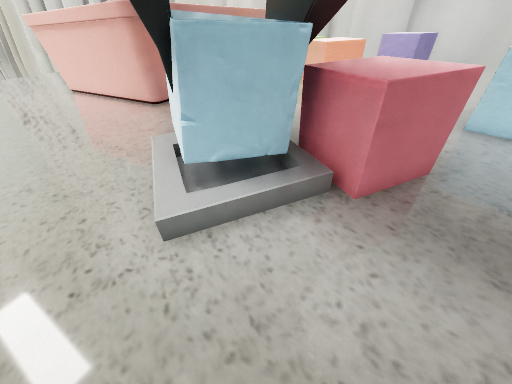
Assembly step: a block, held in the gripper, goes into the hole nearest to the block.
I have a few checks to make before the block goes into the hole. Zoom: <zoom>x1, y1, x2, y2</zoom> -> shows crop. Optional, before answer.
<zoom>130, 0, 430, 300</zoom>
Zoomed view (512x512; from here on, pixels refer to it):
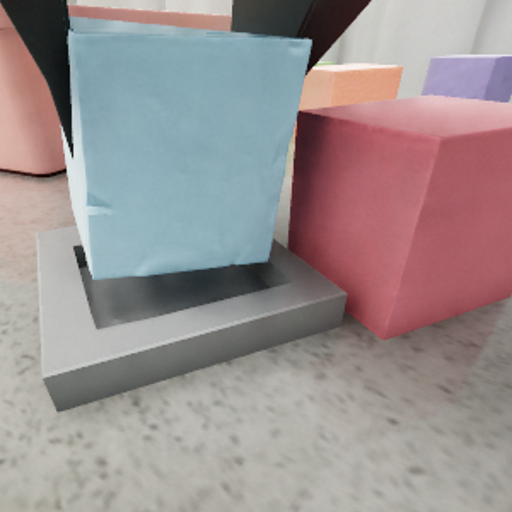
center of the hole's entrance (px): (171, 262)
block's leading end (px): (162, 233)
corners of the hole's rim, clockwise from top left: (73, 246), (219, 218), (293, 282), (93, 333)
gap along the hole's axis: 7.5 mm
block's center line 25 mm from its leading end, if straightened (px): (154, 163)
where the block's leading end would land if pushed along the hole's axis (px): (165, 251)
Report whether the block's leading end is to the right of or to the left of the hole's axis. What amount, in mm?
left, 1.8 mm
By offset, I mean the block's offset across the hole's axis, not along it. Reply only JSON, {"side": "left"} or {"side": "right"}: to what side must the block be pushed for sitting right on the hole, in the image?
{"side": "right"}
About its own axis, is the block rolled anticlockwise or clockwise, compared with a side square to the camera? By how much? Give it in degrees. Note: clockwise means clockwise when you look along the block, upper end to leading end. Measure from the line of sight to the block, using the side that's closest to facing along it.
anticlockwise, 15°
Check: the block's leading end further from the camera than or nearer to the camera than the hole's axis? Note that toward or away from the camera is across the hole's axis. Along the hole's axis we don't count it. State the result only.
further
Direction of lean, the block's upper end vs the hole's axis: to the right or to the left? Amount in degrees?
right, 7°
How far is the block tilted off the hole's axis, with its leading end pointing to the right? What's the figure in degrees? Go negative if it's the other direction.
-7
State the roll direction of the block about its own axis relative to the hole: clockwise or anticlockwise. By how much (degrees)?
clockwise, 1°
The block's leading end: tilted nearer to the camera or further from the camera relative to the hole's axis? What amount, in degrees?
further, 2°
